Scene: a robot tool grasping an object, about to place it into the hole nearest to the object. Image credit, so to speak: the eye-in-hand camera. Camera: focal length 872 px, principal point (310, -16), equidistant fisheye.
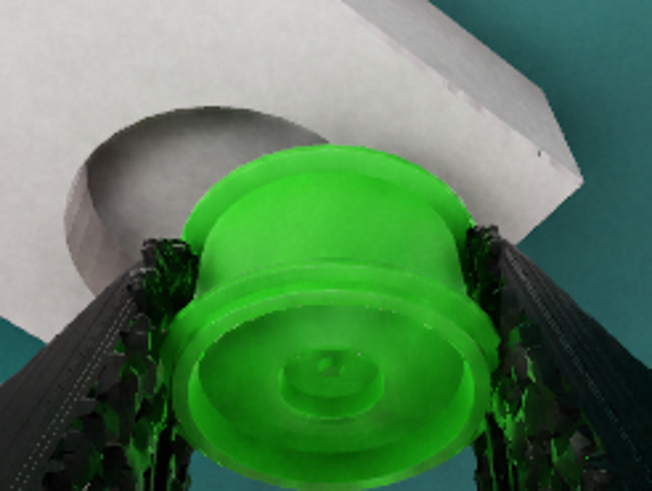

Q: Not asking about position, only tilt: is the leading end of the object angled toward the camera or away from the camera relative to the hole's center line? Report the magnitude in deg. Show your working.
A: If it were straight, the object would be seen about 41° from end-on
It's seen about 41° from end-on
Its rear end leans 41 - 41 = 0°
Answer: 0°
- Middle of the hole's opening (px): (223, 245)
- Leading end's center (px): (329, 261)
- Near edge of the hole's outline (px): (225, 106)
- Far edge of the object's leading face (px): (319, 360)
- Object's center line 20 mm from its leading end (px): (331, 391)
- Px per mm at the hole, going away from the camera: 6.5
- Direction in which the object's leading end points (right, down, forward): [0.01, -0.38, 0.92]
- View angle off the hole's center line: 40°
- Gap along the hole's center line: 2.4 mm
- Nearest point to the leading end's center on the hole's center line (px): (221, 259)
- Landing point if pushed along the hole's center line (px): (329, 247)
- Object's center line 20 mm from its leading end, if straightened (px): (332, 391)
